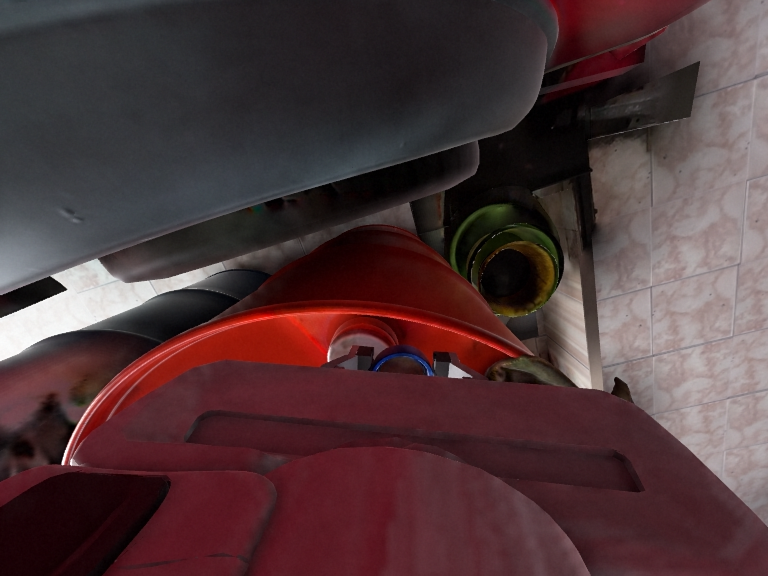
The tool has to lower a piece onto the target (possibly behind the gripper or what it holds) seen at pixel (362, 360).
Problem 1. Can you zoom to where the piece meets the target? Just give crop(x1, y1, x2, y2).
crop(280, 220, 510, 450)
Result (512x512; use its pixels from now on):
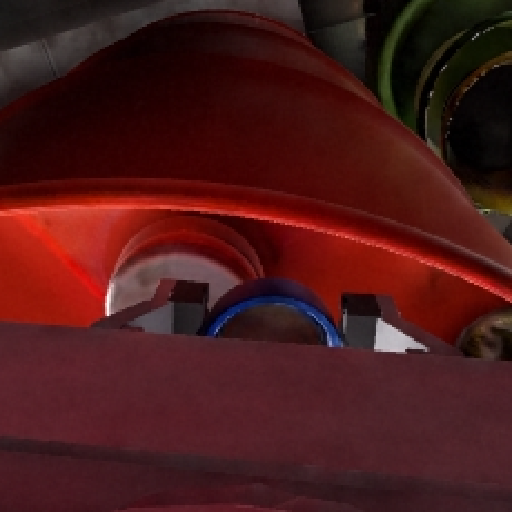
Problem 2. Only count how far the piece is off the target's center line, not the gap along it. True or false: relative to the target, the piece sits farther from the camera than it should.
False
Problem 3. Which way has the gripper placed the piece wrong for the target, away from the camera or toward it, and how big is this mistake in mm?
Toward the camera, 7 mm.
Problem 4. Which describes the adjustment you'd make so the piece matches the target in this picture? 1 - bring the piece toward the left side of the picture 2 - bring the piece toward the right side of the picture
1
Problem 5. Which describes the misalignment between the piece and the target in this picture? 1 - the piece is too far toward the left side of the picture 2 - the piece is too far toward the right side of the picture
2
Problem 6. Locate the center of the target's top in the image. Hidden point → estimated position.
(183, 312)
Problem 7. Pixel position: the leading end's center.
(269, 334)
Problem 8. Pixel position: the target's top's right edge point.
(262, 316)
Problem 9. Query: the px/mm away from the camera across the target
2.6
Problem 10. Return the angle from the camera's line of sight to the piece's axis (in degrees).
34.3
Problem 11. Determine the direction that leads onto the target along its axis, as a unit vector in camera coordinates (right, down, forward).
[0.01, -0.29, 0.96]
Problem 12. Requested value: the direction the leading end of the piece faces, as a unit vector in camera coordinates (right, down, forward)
[0.01, -0.30, 0.96]
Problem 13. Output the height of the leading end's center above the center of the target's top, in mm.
20
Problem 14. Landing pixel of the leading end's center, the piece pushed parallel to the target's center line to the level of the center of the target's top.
(266, 299)
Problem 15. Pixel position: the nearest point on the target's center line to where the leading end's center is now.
(178, 348)
